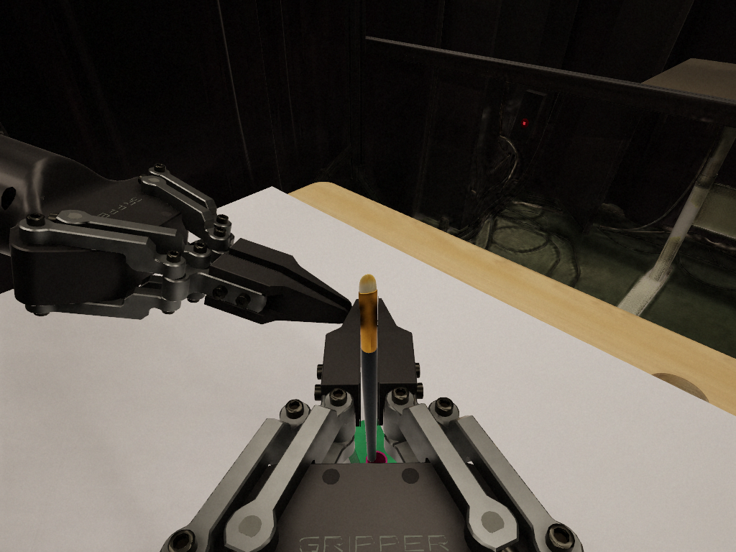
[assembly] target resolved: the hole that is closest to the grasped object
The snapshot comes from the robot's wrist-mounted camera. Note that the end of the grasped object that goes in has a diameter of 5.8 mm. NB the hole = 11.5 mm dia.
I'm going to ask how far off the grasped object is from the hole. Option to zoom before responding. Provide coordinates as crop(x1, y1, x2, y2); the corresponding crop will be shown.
crop(320, 390, 420, 490)
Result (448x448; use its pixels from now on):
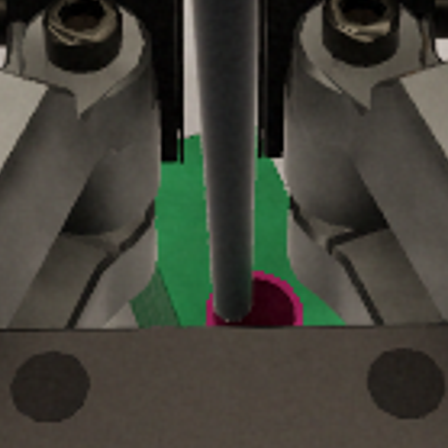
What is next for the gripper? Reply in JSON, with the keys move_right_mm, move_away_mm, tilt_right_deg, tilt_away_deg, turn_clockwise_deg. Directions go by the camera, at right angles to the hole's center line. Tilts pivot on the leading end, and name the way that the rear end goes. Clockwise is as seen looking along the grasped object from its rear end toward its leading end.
{"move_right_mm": 3.0, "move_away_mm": 2.0, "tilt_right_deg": 1, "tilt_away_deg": 5, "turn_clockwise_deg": 0}
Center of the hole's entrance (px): (254, 316)
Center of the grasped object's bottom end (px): (232, 305)
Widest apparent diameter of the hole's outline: 83 px
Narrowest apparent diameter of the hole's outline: 76 px
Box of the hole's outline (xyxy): [213, 278, 295, 354]
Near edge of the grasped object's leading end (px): (232, 324)
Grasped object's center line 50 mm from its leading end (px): (228, 110)
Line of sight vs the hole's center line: 30.6°
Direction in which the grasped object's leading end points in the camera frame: [0.02, 0.74, 0.67]
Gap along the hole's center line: 5.9 mm
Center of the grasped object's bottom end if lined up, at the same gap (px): (254, 292)
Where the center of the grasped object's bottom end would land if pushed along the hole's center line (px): (232, 329)
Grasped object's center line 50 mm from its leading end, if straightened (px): (233, 78)
